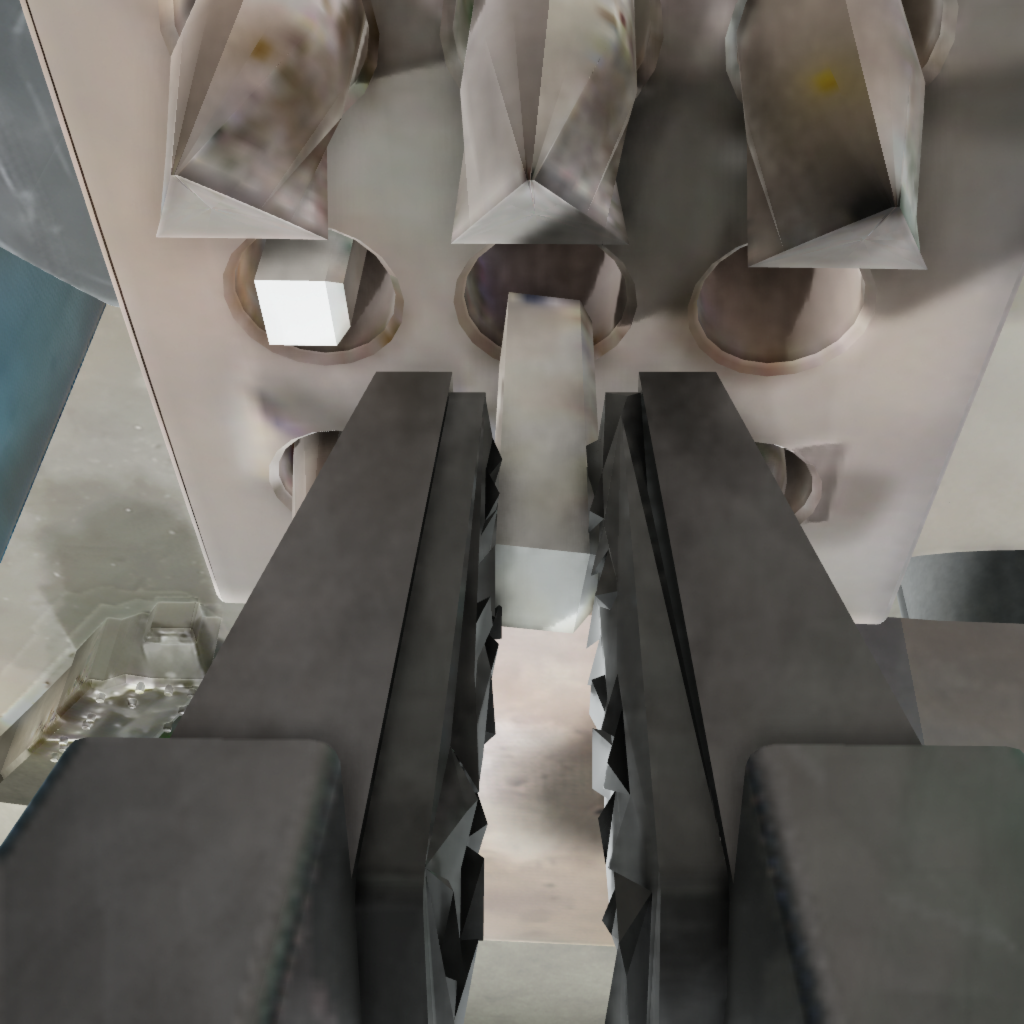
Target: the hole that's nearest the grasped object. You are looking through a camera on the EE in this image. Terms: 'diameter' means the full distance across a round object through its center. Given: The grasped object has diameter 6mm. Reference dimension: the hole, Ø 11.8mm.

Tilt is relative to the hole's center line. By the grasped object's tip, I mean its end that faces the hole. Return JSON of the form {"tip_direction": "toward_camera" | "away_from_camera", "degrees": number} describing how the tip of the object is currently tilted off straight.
{"tip_direction": "away_from_camera", "degrees": 10.2}
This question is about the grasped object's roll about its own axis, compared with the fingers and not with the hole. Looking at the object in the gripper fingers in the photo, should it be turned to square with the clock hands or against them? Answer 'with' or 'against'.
against
